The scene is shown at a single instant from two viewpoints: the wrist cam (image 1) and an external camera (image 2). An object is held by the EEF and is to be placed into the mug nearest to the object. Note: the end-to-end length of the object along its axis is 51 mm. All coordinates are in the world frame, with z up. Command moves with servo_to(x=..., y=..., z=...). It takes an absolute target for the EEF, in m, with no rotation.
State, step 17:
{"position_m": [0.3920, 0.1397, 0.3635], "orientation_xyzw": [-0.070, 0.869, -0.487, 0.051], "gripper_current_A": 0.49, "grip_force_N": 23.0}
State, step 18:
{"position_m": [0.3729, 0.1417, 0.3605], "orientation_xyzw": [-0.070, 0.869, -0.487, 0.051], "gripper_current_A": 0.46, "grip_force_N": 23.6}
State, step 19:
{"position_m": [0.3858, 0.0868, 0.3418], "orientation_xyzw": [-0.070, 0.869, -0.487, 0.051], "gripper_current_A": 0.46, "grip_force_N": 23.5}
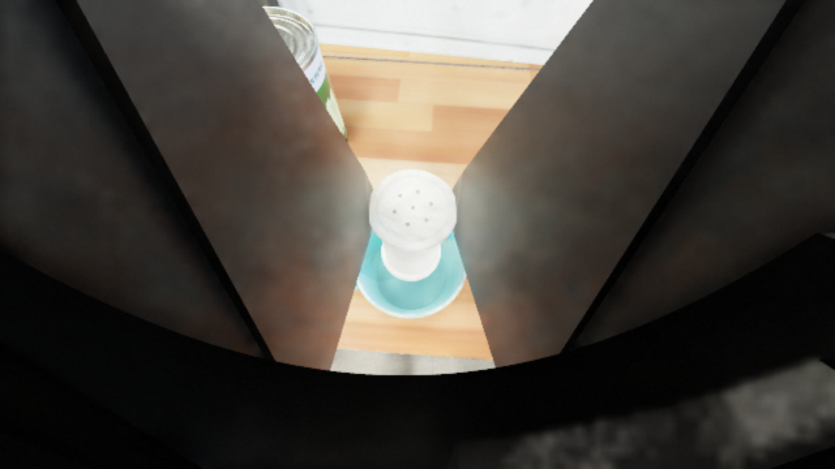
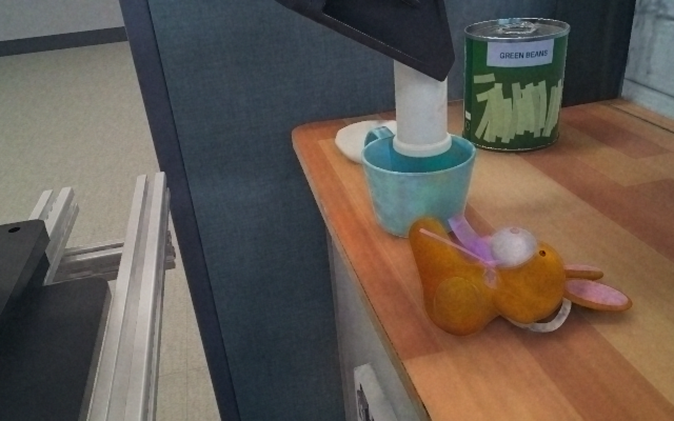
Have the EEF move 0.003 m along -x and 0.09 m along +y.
servo_to(x=0.3828, y=0.1768, z=0.3418)
